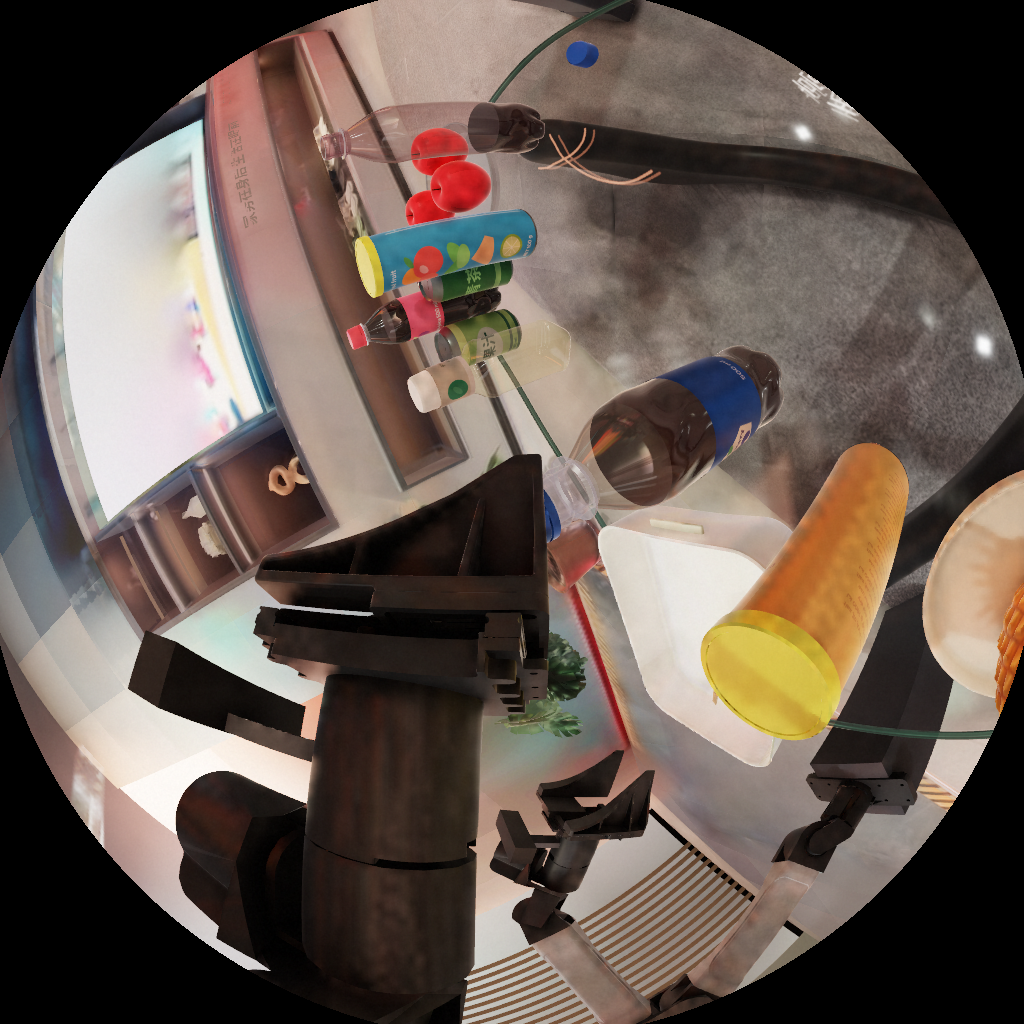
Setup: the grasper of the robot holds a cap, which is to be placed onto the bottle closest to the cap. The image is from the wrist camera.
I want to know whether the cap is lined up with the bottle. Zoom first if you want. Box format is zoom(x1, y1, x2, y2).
zoom(480, 430, 590, 540)
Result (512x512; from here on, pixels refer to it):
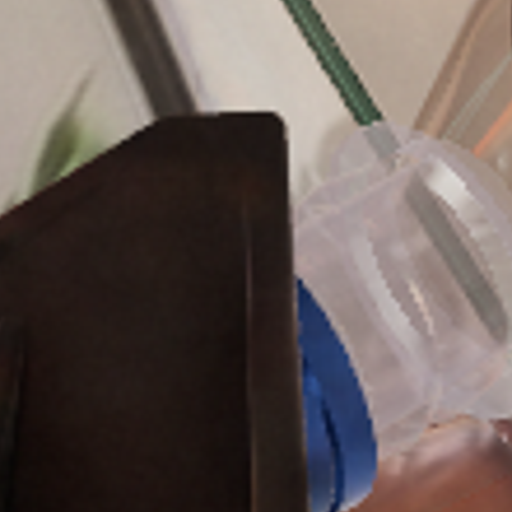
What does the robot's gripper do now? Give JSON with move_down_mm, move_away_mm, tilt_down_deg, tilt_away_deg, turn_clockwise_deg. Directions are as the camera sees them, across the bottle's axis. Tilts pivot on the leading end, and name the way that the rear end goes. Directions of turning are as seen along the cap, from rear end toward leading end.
{"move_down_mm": 0.1, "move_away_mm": 0.2, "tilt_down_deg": 1, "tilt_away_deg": 0, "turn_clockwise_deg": 0}
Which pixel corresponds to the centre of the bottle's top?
(294, 354)
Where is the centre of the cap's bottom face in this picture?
(277, 363)
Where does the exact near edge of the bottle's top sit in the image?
(342, 326)
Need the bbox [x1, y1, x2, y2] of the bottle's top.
[218, 237, 376, 468]
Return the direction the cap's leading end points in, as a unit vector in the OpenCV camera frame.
[0.83, -0.46, 0.31]
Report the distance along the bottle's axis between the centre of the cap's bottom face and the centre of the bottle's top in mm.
2.1 mm
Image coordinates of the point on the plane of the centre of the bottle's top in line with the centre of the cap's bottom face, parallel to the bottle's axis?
(294, 353)
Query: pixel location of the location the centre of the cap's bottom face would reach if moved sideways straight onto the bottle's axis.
(277, 364)
